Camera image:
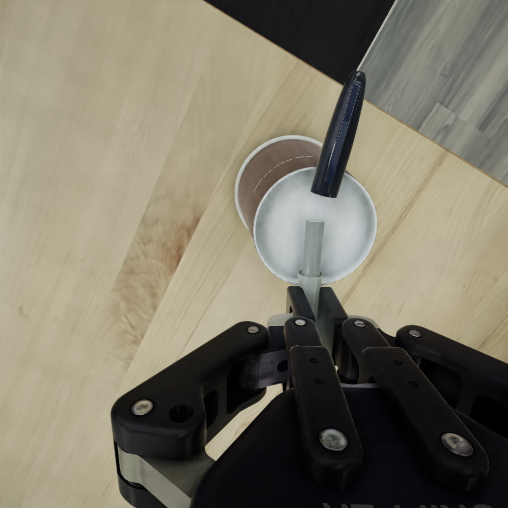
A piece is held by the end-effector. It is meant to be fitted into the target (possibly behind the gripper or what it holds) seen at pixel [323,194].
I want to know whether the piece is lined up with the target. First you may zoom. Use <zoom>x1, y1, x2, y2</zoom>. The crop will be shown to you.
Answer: <zoom>260, 160, 380, 280</zoom>
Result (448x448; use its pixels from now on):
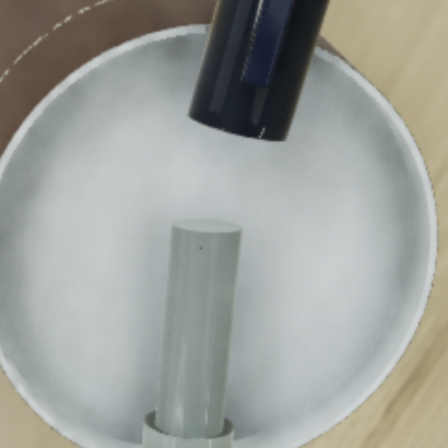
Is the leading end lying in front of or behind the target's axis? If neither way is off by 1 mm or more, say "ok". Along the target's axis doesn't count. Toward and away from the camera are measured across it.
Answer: behind
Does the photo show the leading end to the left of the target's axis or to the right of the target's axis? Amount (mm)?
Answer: 0 mm
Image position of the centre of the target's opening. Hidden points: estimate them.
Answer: (236, 129)
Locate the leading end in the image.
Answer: (206, 225)
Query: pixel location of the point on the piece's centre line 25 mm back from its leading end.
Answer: (189, 411)
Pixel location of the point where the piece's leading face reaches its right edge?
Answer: (242, 228)
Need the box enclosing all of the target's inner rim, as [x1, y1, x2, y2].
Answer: [194, 117, 277, 140]
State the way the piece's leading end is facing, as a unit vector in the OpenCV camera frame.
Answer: [0.04, -0.96, -0.29]
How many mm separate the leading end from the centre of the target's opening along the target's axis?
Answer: 13 mm
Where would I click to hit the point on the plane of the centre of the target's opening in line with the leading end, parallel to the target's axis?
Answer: (235, 126)
